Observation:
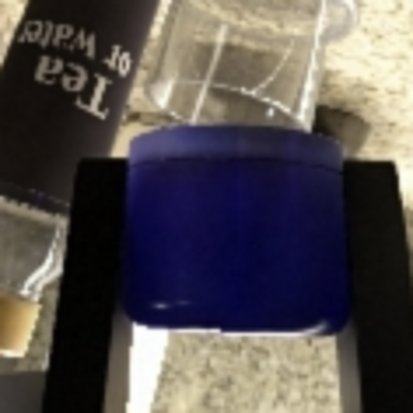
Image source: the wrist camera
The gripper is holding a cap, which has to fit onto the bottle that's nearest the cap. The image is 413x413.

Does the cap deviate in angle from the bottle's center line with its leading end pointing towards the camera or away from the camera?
towards

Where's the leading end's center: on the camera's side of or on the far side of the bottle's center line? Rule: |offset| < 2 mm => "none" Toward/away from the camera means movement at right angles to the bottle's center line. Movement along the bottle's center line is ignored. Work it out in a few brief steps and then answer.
Leading end at (235, 147), bottle at (225, 112)
Gap along the axis ≈ 4.6 mm
Pushed straight on, it lands at (242, 117)
Its miss has a component of 0.0 px towards the camera
Scale that way ≈ 1.98 px/mm
Offset = 0.0 / 1.98 = 0.0 mm
Answer: none
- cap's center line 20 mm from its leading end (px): (235, 303)
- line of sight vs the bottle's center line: 73 degrees
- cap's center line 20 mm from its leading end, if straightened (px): (200, 296)
